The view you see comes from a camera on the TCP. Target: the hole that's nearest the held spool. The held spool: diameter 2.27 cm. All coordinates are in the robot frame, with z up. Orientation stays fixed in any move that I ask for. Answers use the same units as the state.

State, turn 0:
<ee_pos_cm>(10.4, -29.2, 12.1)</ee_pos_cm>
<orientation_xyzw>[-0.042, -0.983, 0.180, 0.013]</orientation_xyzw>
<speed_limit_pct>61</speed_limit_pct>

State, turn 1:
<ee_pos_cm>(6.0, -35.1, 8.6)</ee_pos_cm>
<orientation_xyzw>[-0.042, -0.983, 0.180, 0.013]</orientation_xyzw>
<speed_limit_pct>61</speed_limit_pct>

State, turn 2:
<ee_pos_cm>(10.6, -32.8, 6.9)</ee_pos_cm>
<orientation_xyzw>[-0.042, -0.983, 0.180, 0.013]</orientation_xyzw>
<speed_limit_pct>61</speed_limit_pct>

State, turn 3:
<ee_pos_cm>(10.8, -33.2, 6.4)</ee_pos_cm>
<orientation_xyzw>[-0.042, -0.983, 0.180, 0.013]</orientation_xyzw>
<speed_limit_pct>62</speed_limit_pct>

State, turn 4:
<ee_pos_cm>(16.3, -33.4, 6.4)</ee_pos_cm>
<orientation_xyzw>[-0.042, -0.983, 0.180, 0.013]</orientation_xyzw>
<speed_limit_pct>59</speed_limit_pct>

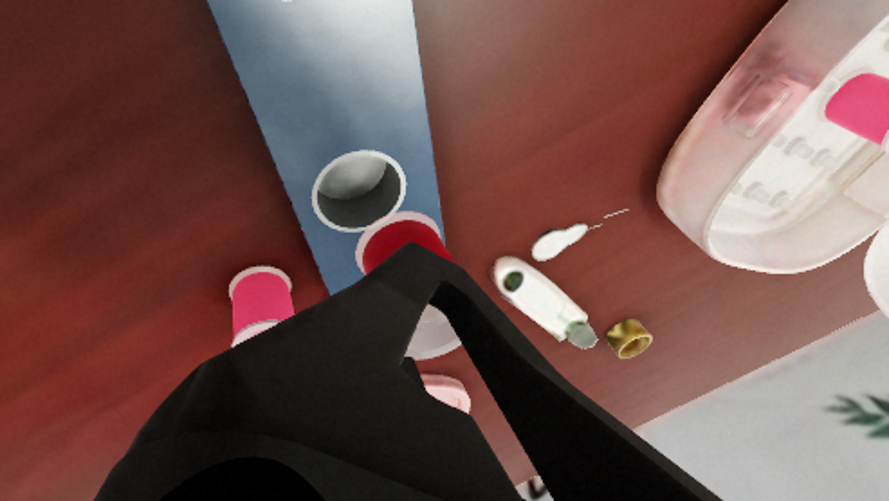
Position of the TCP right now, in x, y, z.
(16.3, -33.4, 6.4)
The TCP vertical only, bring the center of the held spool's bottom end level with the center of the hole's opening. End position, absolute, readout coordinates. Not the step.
(16.3, -33.4, 3.9)
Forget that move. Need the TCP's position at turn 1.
(6.0, -35.1, 8.6)
